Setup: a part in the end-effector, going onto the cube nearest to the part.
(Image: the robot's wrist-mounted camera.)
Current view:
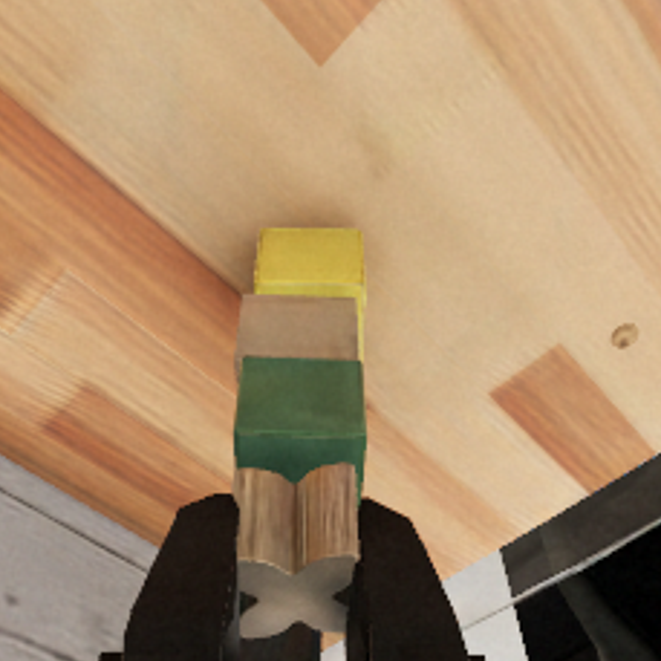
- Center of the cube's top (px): (299, 484)
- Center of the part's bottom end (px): (297, 507)
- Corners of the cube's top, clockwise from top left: (231, 431), (368, 435), (359, 531), (238, 528)
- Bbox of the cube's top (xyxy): [231, 431, 368, 531]
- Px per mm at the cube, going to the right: 4.5
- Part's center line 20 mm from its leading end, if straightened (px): (296, 580)
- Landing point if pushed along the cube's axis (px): (299, 465)
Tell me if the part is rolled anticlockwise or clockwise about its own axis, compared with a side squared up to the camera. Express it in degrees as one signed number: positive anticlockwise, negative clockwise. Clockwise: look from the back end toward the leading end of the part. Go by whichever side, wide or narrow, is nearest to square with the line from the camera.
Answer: +6
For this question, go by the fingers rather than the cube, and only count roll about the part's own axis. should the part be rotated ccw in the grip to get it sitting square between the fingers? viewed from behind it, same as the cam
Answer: no
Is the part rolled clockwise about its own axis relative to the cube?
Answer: No
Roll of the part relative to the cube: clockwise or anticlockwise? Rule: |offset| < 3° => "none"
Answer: Anticlockwise
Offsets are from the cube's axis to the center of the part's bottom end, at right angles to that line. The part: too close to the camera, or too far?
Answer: Too close
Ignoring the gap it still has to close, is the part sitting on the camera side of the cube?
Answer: Yes
